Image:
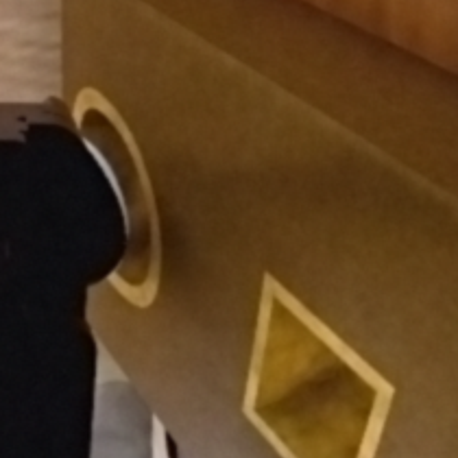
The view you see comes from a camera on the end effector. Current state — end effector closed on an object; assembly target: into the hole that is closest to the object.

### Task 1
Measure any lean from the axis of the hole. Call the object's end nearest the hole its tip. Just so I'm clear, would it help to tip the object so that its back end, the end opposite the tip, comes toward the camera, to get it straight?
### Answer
No
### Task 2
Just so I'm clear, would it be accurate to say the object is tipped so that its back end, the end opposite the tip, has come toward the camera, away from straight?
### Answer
Yes
